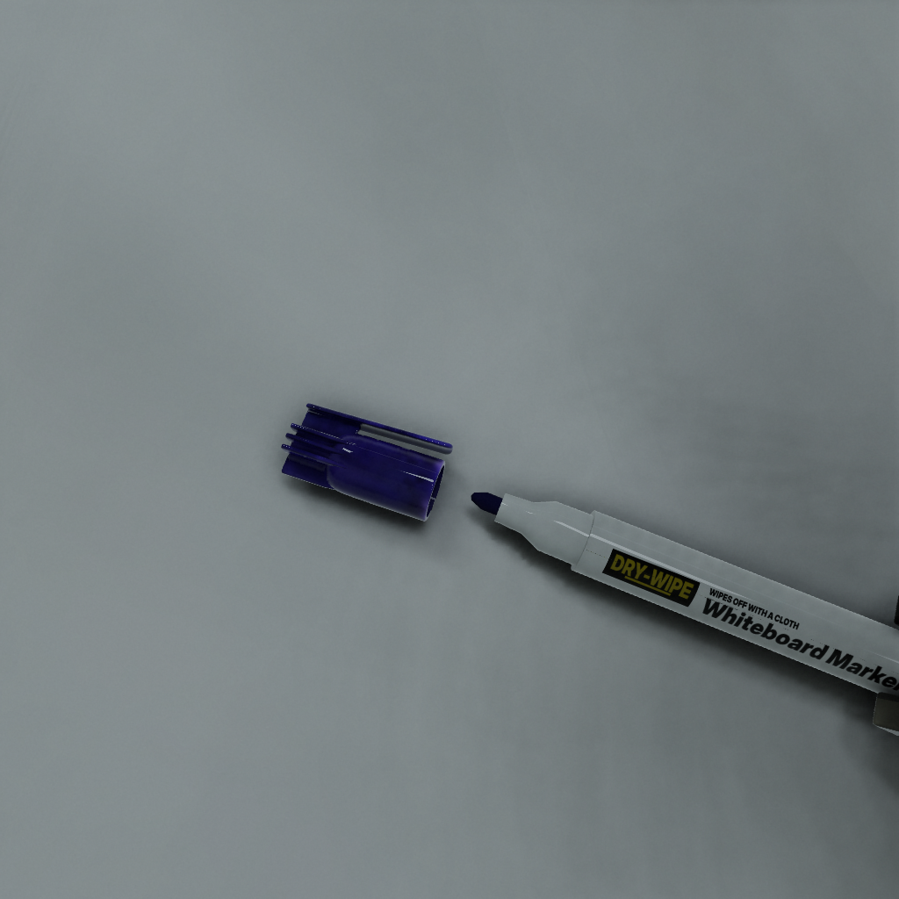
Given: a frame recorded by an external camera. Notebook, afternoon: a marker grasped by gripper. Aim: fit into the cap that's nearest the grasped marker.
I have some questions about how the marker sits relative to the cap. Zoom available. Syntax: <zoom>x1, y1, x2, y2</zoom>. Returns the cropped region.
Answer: <zoom>390, 390, 570, 570</zoom>
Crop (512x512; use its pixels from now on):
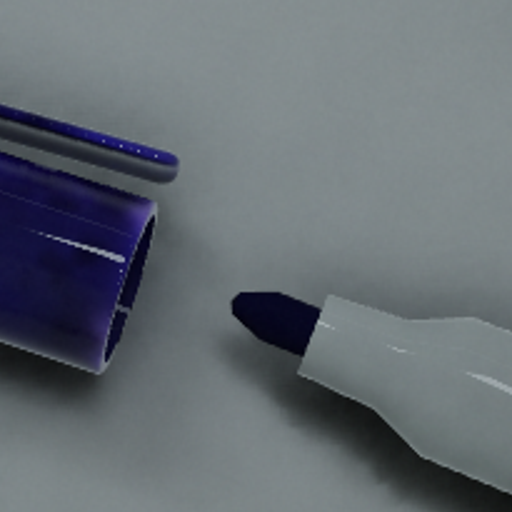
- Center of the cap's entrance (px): [129, 288]
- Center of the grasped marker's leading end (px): [230, 300]
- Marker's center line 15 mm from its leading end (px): [396, 366]
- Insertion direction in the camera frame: [-0.95, -0.30, 0.10]
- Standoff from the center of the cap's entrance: 8.5 mm
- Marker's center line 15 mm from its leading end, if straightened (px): [400, 356]
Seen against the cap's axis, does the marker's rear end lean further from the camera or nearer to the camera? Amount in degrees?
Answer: 1° nearer
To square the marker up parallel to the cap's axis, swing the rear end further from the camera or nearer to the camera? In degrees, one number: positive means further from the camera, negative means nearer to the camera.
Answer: 1
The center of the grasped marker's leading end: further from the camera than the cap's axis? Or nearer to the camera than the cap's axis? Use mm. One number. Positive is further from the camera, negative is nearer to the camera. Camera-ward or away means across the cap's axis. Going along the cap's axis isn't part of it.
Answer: 0.4
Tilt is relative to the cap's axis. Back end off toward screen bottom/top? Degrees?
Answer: Toward screen bottom, 4°
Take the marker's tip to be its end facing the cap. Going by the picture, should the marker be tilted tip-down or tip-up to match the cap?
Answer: tip-down
